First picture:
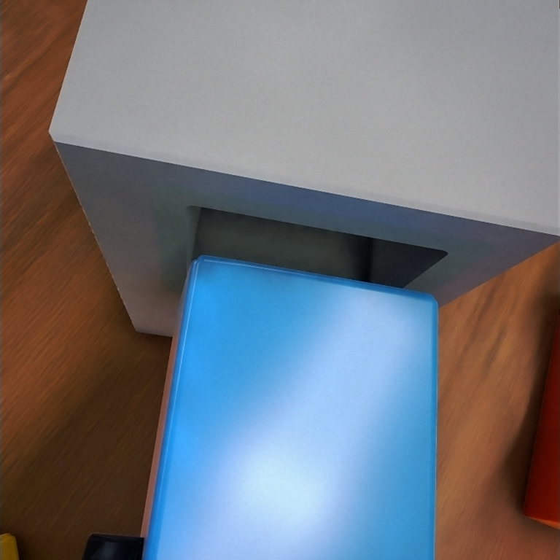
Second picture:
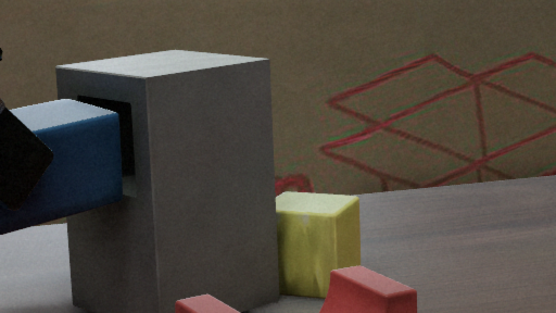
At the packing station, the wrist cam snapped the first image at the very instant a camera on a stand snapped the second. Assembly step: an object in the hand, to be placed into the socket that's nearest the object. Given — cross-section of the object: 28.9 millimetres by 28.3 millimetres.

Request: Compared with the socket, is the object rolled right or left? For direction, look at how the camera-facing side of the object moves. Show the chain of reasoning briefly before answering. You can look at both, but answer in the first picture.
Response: Across its leading end, its midline runs from (183, 283) to (388, 316)
Matched to the socket, that would run from (183, 285) to (391, 314)
So it's rolled about 5° right
Final answer: right
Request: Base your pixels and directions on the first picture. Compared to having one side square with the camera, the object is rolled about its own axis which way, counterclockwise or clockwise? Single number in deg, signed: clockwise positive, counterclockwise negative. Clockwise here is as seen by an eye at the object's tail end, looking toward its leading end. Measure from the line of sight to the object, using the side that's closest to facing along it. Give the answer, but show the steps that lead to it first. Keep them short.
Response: Across its leading end, its midline runs from (183, 283) to (388, 316)
Square to the camera, that would run from (184, 289) to (396, 311)
So it's rolled about 13° clockwise
Final answer: 13
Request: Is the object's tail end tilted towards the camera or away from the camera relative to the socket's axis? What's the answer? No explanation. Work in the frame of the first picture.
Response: away
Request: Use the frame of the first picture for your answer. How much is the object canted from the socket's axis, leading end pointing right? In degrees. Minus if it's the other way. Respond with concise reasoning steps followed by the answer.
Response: Leading end at (290, 300)
20 mm back along its center line: (274, 457)
If it were straight, that would be at (271, 457)
The difference has a component of 2.3 px right
At about 8.22 px/mm, that's 2.3 / 8.22 = 0.3 mm
Its tail end leans asin(0.3 / 20) = 1° that way, so its leading end points left
Final answer: -1
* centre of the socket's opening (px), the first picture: (296, 271)
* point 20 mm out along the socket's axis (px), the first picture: (278, 424)
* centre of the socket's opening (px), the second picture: (106, 145)
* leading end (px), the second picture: (95, 148)
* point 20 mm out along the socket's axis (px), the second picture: (53, 155)
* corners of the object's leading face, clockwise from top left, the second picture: (67, 97), (120, 112), (125, 201), (72, 183)
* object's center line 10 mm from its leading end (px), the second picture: (69, 155)
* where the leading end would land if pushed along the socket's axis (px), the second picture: (105, 146)
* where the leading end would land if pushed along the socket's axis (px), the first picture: (293, 272)
